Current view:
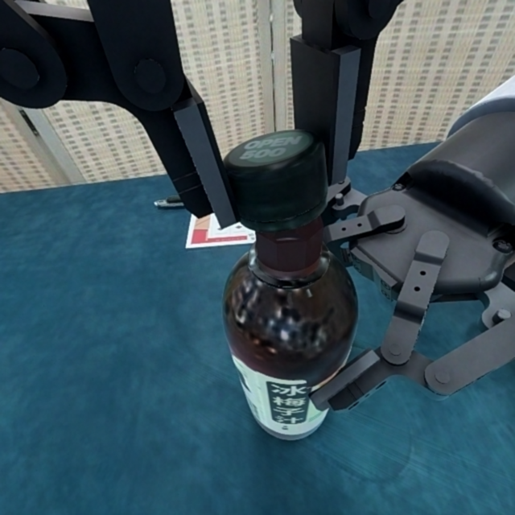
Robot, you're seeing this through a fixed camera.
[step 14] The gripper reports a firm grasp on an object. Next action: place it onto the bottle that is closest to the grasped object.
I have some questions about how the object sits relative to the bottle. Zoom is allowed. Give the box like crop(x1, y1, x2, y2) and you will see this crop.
crop(200, 100, 350, 250)
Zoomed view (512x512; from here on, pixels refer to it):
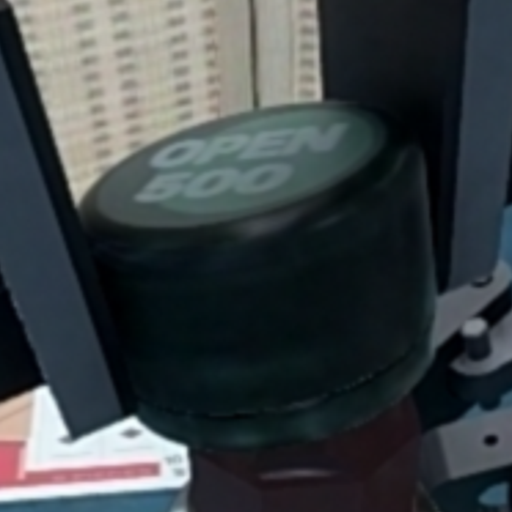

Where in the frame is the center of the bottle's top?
(298, 408)

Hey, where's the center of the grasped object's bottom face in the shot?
(277, 358)

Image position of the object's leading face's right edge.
(437, 331)

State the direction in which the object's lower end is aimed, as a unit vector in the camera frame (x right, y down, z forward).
[0.23, 0.74, 0.63]

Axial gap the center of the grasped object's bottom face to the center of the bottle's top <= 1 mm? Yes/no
No

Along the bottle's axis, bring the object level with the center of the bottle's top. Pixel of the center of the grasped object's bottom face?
(278, 415)

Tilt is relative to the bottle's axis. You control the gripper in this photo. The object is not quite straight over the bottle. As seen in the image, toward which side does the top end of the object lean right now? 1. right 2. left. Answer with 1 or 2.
2

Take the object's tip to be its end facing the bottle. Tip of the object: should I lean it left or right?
Left.

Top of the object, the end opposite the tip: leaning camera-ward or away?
Away

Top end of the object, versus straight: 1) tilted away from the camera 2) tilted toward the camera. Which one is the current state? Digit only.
1

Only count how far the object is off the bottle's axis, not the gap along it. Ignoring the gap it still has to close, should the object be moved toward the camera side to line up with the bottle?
No

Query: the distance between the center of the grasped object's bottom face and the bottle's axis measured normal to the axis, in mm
2.2 mm

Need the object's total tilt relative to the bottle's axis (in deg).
10.6 degrees
